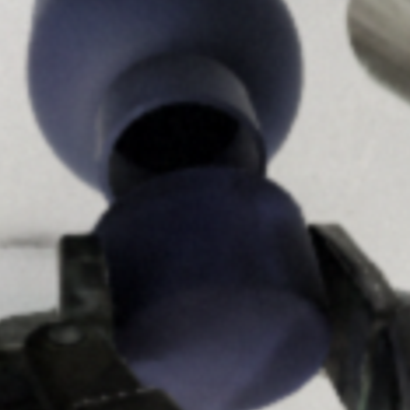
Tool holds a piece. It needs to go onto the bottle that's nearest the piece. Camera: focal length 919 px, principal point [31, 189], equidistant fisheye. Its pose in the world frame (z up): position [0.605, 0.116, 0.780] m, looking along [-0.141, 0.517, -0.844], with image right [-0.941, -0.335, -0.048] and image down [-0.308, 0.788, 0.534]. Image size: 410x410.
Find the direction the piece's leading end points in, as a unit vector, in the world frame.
[0.13, -0.19, -0.97]
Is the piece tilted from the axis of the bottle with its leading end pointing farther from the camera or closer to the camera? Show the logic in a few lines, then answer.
If it were straight, the piece would be seen about 36° from end-on
It's seen about 49° from end-on
Its tail end leans 49 - 36 = 13° farther from the camera, so its leading end points closer to the camera
Final answer: Closer
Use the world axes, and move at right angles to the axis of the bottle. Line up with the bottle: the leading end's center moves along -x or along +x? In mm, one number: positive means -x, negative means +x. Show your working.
Move right ≈ -0.1 mm, along [-0.84, -0.55, 0.00]
Move farther from the camera ≈ -1.6 mm, along [-0.55, 0.84, 0.00]
x: -0.1 × -0.84 + -1.6 × -0.55 = 1.0 mm
Final answer: -1.0
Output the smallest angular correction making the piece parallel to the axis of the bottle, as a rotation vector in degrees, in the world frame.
[11, 8, 0]
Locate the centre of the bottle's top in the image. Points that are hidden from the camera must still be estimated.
[183, 170]
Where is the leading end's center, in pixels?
[196, 244]
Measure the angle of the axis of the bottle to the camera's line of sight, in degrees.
32
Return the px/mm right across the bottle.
4.7
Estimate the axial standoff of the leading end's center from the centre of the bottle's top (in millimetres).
24.9
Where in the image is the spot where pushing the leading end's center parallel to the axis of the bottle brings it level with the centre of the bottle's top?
[185, 176]
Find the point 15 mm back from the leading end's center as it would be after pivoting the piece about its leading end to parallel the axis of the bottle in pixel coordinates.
[205, 293]
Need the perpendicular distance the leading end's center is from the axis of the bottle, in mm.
1.6
